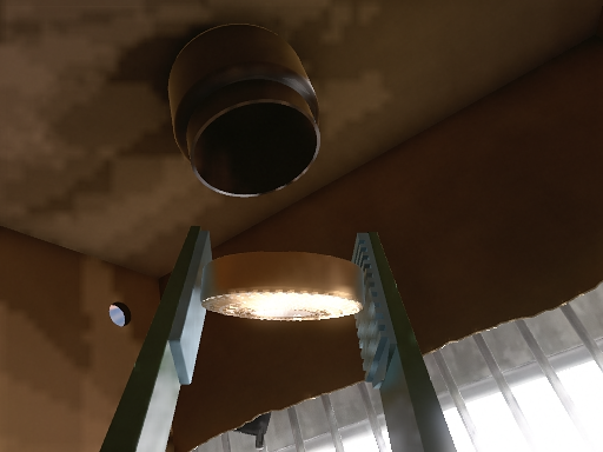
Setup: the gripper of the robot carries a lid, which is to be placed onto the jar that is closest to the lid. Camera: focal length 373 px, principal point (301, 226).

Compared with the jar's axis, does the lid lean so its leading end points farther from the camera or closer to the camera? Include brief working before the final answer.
Leading end at (283, 273)
10 mm back along its center line: (283, 302)
If it were straight, that would be at (291, 300)
The difference has a component of 1.9 px farther from the camera
At about 1.09 px/mm, that's 1.9 / 1.09 = 1.7 mm
Its back end leans asin(1.7 / 10) = 10° that way, so its leading end points closer to the camera
So: closer
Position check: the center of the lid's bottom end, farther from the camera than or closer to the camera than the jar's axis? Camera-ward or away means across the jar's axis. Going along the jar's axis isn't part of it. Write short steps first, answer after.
Leading end at (283, 273), jar at (257, 154)
Gap along the axis ≈ 37.7 mm
Pushed straight on, it lands at (260, 191)
Its miss has a component of 36.5 px farther from the camera
Scale that way ≈ 1.75 px/mm
Offset = 36.5 / 1.75 = 20.9 mm
So: farther
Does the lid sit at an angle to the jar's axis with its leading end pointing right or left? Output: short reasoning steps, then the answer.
Leading end at (283, 273)
10 mm back along its center line: (283, 302)
If it were straight, that would be at (291, 300)
The difference has a component of 8.7 px left
At about 2.98 px/mm, that's 8.7 / 2.98 = 2.9 mm
Its back end leans asin(2.9 / 10) = 17° that way, so its leading end points right
So: right
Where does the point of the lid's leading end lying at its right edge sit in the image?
(363, 274)
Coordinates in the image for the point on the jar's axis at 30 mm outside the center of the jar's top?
(277, 222)
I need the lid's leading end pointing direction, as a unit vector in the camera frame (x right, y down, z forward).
[0.01, -0.93, 0.36]
